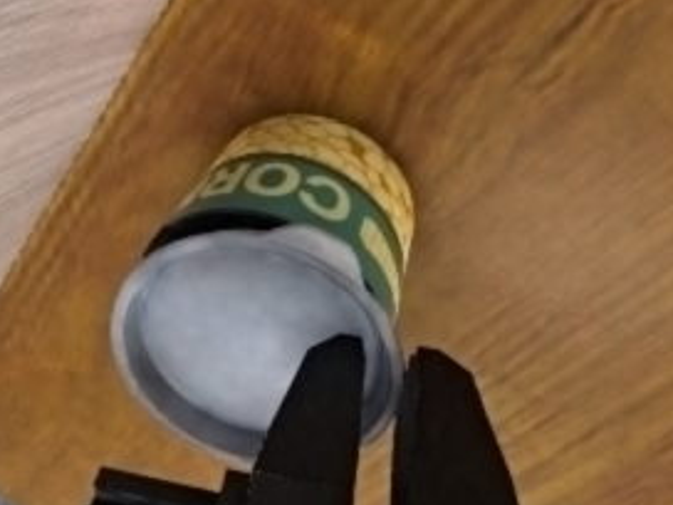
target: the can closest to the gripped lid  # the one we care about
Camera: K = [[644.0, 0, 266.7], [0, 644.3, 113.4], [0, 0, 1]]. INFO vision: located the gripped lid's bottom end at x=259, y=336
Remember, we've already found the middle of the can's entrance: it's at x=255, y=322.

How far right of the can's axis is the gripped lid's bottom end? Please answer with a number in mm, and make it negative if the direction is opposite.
2.1
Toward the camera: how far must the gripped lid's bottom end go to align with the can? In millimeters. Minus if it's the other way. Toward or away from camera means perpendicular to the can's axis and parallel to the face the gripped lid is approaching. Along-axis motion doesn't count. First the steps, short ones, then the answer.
Leading end at x=259, y=336, can at x=255, y=322
Gap along the axis ≈ 6.3 mm
Pushed straight in, it lands at x=267, y=318
Its miss has a component of 8.7 px toward the camera
Scale that way ≈ 2.99 px/mm
Offset = 8.7 / 2.99 = 2.9 mm
=> -2.9
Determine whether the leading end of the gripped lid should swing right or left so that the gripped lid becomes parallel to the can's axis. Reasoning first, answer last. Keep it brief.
Leading end at x=259, y=336
10 mm back along its center line: x=249, y=368
If it were straight, that would be at x=244, y=368
The difference has a component of 4.3 px right
At about 4.59 px/mm, that's 4.3 / 4.59 = 0.9 mm
Its tail end leans asin(0.9 / 10) = 5° that way, so its leading end points left
=> right
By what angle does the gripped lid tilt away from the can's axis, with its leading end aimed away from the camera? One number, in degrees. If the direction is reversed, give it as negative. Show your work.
If it were straight, the gripped lid would be seen about 47° from end-on
It's seen about 44° from end-on
Its tail end leans 47 - 44 = 3° toward the camera, so its leading end points away from the camera
=> 3
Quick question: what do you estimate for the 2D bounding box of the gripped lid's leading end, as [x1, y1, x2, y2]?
[139, 228, 388, 429]
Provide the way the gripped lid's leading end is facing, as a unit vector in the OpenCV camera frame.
[0.20, -0.39, 0.90]
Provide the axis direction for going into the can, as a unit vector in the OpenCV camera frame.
[0.30, -0.40, 0.86]
